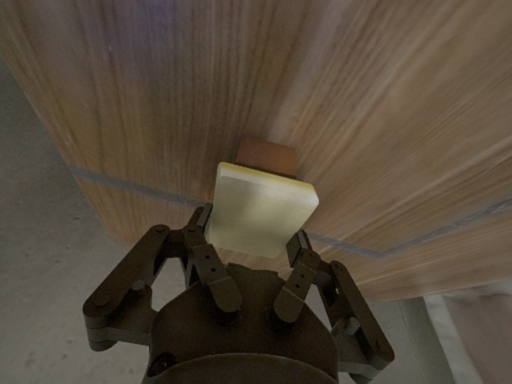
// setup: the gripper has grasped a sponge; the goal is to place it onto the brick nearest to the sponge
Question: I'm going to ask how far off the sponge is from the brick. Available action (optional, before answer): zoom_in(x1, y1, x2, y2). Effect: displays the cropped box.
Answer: zoom_in(180, 100, 350, 270)
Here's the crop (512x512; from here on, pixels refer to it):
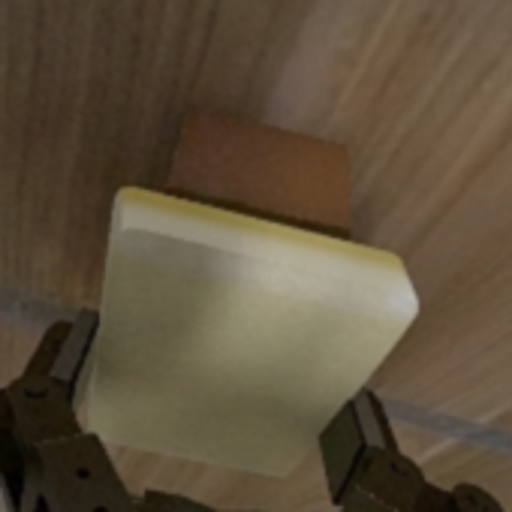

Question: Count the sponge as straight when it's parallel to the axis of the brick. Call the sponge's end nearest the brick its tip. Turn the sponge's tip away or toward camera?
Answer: toward

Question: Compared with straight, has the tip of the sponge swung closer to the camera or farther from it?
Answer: farther

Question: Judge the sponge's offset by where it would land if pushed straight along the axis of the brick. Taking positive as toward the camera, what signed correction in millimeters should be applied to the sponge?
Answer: -8.6 mm

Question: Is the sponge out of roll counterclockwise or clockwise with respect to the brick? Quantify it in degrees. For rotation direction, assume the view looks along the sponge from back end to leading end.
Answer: 1 deg clockwise

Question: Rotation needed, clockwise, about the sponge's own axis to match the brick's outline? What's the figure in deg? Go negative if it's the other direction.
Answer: -1

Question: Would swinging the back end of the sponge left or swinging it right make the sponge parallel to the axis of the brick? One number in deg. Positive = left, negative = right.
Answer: 0

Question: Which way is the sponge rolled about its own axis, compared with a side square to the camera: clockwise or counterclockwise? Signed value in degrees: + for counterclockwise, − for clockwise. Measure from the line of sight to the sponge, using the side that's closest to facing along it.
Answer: -9
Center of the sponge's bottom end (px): [217, 337]
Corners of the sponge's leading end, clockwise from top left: [120, 179], [403, 251], [278, 435], [91, 395]
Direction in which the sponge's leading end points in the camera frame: [0.10, -0.73, 0.68]
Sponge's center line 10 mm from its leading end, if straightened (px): [213, 365]
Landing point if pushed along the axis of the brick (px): [223, 298]
